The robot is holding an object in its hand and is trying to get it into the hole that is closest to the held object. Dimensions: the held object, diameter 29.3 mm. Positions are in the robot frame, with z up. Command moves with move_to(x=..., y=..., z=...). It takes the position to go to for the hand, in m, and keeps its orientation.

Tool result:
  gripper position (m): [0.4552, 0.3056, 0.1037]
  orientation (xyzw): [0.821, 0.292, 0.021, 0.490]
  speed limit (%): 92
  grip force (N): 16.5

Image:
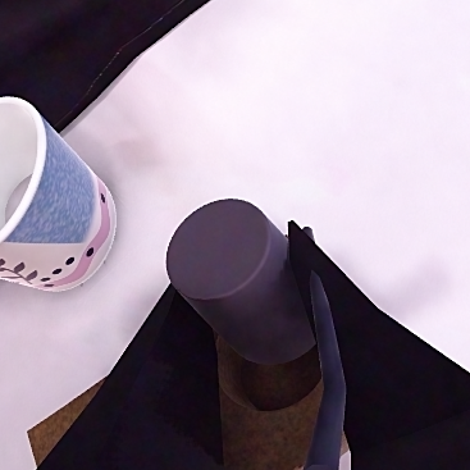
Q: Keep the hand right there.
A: move_to(x=0.4552, y=0.3056, z=0.1037)
